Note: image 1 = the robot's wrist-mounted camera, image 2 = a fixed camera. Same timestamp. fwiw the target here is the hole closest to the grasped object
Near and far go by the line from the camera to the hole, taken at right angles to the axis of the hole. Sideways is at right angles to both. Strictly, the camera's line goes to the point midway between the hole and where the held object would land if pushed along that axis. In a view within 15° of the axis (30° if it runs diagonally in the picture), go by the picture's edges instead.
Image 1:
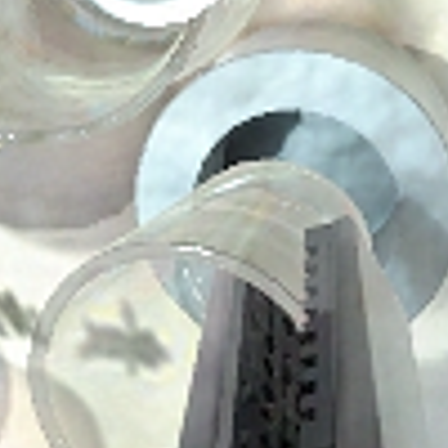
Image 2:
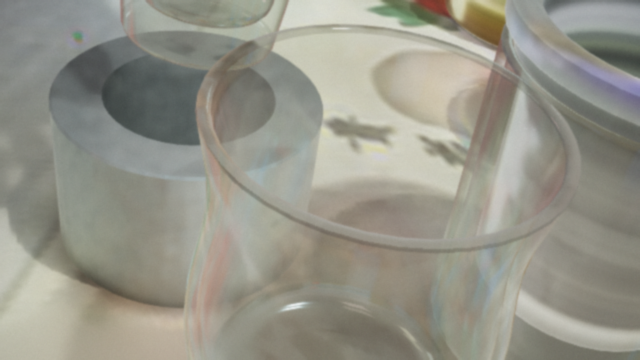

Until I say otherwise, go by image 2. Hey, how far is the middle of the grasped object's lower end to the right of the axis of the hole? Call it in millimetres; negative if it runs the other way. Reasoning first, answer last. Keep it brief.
Leading end at [198, 33], hole at [190, 94]
Gap along the axis ≈ 17.0 mm
Pushed straight in, it lands at [195, 90]
Its miss has a component of 5.0 px right
Scale that way ≈ 3.84 px/mm
Offset = 5.0 / 3.84 = 1.3 mm
So: 1.3
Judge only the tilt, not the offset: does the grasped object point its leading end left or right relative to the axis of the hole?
Left
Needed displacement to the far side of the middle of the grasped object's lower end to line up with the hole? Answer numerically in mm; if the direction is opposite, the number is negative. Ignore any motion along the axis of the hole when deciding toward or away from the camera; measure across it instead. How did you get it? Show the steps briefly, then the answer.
Image 2: leading end at [198, 33], hole at [190, 94]
Image 1: leading end at [278, 249], hole at [295, 211]
Let g be the gap along the axis, d the offset away from image 2's camera, and s the offset to the right in image 2
s ≈ 1.3 mm
In image 2 it looks 15.4 mm out along the axis: 0.84 g + 0.54 d = 15.4
In image 1 it looks 8.2 mm out along the axis: 0.35 g + 0.83 d + 0.42 s = 8.2
Solving: g = 17.0 mm, d = 2.0 mm
So: -2.0
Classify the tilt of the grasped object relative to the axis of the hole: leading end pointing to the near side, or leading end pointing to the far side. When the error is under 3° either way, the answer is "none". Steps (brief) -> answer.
If it were straight, the grasped object would be seen about 62° from end-on
It's seen about 63° from end-on
Its back end leans 63 - 62 = 1° to the far side, so its leading end points to the near side
So: none
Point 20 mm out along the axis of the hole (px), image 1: [281, 245]
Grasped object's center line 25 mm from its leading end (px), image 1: [242, 305]
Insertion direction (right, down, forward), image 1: [0.11, -0.25, 0.96]
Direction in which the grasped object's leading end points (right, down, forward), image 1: [0.21, -0.27, 0.94]
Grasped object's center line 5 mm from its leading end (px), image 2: [200, 15]
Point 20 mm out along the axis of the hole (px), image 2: [193, 26]
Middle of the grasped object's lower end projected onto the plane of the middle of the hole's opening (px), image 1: [290, 220]
